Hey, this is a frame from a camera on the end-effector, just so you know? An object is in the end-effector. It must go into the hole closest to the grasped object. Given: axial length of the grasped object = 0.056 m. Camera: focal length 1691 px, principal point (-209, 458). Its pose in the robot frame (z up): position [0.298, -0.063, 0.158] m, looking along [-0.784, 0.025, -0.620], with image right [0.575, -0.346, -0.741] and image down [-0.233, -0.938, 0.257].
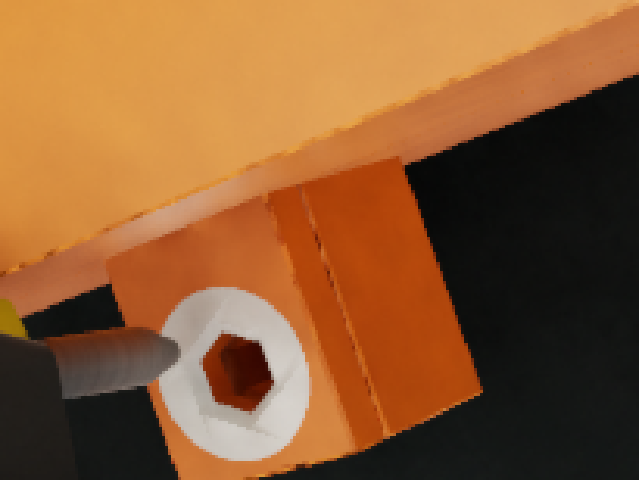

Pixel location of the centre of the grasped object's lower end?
(171, 351)
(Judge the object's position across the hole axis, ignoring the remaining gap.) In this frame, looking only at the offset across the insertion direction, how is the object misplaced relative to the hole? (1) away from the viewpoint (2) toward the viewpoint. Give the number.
1
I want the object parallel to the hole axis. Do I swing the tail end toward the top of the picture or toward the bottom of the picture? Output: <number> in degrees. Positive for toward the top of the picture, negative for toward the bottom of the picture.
-8
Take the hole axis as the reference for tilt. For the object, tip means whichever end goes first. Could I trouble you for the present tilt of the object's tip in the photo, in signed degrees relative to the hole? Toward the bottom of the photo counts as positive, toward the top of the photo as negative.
+8°
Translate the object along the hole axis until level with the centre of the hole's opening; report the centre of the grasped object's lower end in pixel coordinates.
(185, 346)
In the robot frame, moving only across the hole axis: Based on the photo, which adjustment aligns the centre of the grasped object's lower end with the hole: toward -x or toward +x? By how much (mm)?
+x, 3.3 mm
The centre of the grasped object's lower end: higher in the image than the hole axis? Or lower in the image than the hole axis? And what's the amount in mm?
Higher, 3.6 mm
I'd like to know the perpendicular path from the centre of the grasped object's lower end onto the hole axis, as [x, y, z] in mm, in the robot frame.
[3.3, -3.6, 0.0]
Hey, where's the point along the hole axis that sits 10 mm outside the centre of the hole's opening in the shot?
(157, 403)
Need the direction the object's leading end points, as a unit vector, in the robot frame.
[0.02, -0.13, -0.99]
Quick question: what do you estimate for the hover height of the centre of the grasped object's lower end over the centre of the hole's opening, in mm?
2.0 mm
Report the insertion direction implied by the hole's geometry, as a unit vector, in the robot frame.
[0.00, 0.00, -1.00]
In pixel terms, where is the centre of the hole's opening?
(230, 375)
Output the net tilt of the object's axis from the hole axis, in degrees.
8 degrees
